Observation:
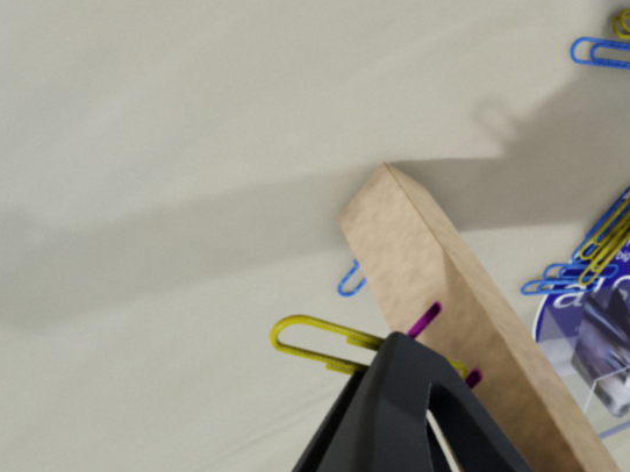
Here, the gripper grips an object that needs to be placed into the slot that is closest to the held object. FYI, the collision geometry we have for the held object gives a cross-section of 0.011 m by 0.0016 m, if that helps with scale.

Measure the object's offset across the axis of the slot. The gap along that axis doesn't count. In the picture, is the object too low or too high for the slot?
It's too high in the picture.
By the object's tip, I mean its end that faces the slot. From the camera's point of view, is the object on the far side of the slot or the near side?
The near side
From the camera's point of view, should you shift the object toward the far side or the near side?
The far side
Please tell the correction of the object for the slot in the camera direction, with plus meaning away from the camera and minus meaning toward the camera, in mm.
+3 mm
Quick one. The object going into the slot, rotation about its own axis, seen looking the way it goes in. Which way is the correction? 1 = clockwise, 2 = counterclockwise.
2
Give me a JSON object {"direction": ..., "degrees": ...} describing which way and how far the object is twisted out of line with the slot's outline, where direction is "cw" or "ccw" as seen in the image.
{"direction": "cw", "degrees": 4}
